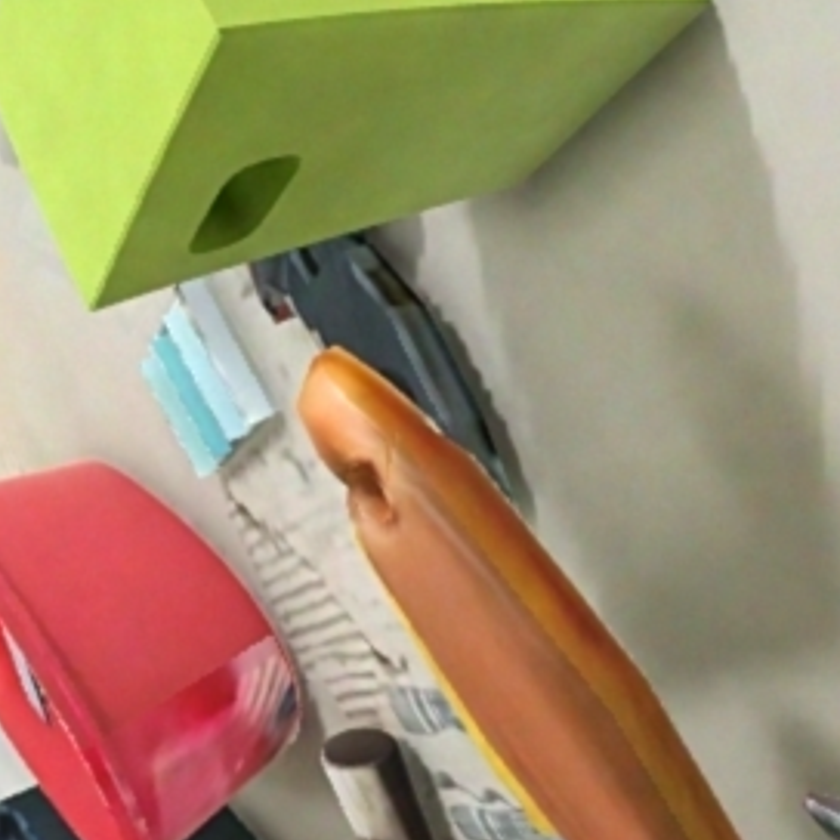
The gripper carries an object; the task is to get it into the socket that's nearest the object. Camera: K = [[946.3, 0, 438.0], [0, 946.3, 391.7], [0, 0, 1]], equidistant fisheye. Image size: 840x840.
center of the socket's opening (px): x=242, y=207
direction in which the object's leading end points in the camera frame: [-0.55, -0.83, 0.06]
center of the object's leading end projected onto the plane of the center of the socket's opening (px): x=229, y=194
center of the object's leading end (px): x=319, y=356
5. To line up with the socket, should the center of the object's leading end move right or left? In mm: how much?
right, 1 mm
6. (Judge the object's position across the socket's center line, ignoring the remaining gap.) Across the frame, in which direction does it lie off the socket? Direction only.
left
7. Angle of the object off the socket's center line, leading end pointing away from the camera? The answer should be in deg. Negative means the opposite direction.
-3
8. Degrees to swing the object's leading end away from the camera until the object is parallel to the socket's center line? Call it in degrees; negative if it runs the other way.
3
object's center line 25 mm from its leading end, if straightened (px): x=418, y=530
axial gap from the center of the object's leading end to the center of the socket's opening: 25 mm
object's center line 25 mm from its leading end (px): x=429, y=524
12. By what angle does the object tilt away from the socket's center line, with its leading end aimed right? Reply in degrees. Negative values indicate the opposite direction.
-4
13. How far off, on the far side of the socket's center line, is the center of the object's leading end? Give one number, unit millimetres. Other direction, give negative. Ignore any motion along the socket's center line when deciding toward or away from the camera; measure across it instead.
-6
